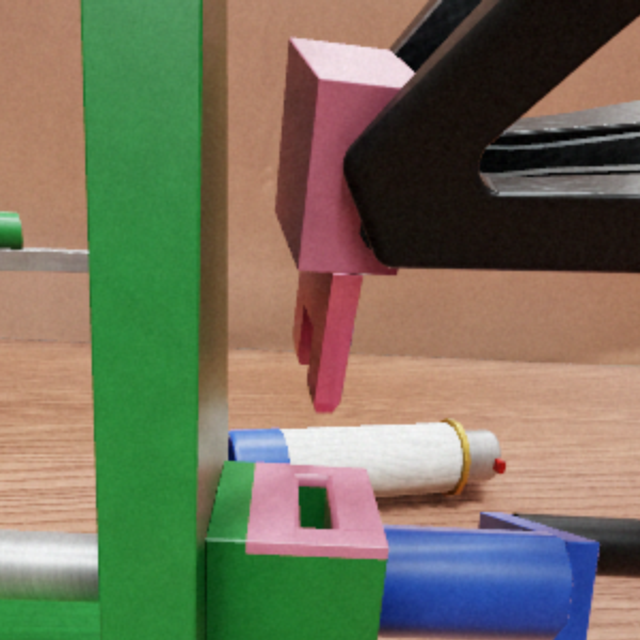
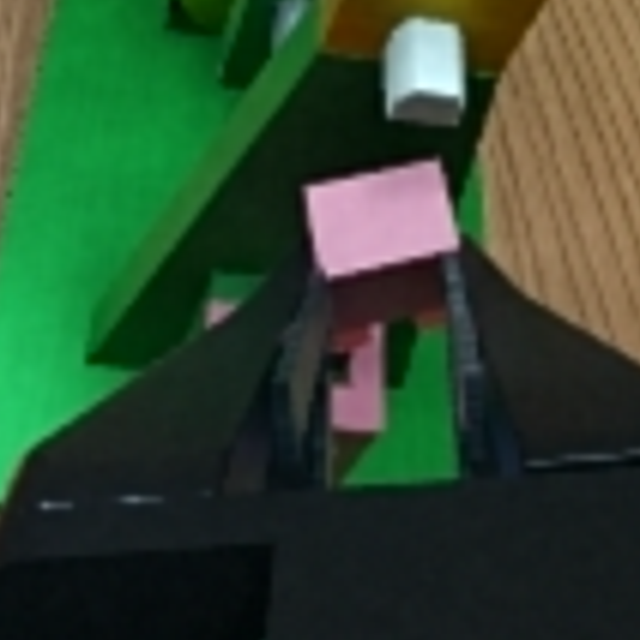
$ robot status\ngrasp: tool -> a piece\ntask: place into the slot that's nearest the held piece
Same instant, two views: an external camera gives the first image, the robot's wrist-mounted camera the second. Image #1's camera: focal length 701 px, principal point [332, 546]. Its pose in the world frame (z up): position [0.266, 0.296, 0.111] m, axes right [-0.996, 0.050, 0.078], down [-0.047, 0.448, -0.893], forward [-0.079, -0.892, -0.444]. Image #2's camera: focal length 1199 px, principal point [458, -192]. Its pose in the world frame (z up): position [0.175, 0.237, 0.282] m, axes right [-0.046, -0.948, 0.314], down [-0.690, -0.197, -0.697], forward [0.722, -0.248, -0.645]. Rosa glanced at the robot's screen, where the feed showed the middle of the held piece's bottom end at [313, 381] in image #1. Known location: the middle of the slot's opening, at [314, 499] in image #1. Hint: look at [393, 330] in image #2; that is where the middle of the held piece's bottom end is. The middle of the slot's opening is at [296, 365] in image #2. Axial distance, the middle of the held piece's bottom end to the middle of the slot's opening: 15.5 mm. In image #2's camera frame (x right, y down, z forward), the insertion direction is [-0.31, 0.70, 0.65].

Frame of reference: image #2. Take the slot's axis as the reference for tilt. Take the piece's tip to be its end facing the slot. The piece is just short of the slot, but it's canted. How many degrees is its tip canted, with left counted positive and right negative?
-18°
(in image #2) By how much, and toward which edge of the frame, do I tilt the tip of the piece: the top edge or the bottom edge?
4° toward the bottom edge
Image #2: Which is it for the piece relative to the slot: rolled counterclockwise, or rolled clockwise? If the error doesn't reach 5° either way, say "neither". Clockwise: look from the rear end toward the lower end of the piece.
Counterclockwise
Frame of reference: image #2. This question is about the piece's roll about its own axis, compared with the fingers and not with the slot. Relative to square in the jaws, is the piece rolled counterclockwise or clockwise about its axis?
Counterclockwise
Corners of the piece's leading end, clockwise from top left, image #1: [292, 351], [313, 351], [336, 415], [313, 415]
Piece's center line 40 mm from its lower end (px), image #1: [352, 108]
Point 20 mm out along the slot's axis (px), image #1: [323, 373]
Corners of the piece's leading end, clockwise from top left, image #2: [335, 332], [445, 306], [450, 327], [338, 354]
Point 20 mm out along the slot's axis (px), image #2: [323, 317]
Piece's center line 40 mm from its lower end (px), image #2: [382, 231]
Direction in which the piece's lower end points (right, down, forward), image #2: [0.00, 0.69, 0.73]
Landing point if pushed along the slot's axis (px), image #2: [368, 365]
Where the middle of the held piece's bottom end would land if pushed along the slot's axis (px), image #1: [307, 469]
